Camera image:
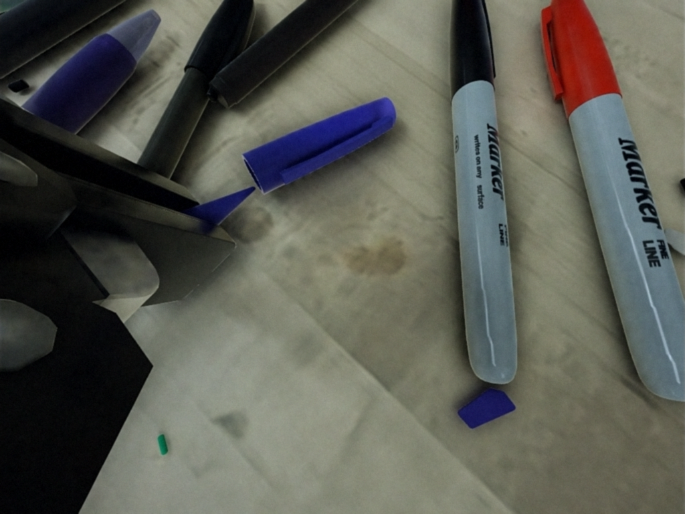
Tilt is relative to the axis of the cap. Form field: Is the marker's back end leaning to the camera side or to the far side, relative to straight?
The back end leans 12° to the camera side.
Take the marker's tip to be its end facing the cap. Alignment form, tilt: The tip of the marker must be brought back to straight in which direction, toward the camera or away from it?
The tip must be brought back 12° toward the camera.
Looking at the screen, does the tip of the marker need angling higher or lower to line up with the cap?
Lower
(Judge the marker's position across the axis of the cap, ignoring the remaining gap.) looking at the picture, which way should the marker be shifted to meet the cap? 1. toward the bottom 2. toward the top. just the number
2
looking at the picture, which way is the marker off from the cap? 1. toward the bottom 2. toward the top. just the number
1
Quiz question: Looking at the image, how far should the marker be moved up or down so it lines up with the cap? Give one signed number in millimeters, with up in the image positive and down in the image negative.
+3 mm
